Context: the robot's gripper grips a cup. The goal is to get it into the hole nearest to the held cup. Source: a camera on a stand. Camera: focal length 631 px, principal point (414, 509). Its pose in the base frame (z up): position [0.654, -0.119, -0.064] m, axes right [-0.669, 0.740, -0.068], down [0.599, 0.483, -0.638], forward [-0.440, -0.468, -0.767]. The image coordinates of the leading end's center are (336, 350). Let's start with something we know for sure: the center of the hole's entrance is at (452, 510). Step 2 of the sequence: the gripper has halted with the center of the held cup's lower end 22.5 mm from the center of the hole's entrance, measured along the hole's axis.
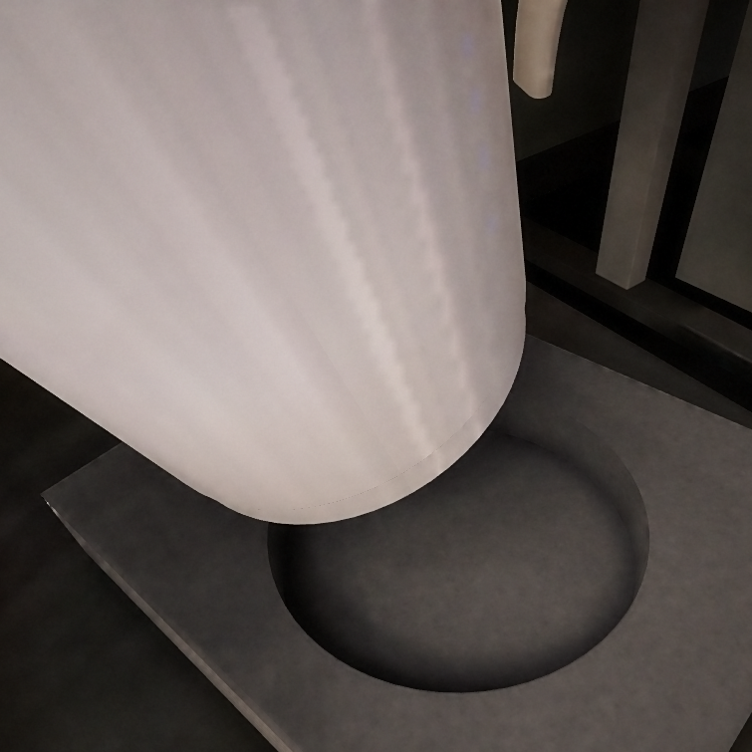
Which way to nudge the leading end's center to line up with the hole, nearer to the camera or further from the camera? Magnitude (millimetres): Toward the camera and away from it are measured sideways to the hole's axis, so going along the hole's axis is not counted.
Nearer, 19.2 mm
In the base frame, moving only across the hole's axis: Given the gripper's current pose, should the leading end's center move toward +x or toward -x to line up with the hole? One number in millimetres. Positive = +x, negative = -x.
0.5
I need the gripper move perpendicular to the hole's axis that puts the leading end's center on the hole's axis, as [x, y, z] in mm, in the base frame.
[0.5, 25.4, 0.0]
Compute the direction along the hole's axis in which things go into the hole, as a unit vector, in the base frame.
[0.00, 0.00, -1.00]
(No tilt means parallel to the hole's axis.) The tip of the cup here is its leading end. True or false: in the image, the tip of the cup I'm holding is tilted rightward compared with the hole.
True
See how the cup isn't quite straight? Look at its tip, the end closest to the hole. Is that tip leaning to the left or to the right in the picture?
Right
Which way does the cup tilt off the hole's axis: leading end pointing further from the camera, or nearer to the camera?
Further
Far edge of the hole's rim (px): (430, 388)
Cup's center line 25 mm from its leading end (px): (264, 232)
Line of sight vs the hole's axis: 40 deg
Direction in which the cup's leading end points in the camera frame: [0.28, 0.42, 0.86]
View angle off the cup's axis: 46 deg
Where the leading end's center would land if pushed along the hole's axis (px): (355, 446)
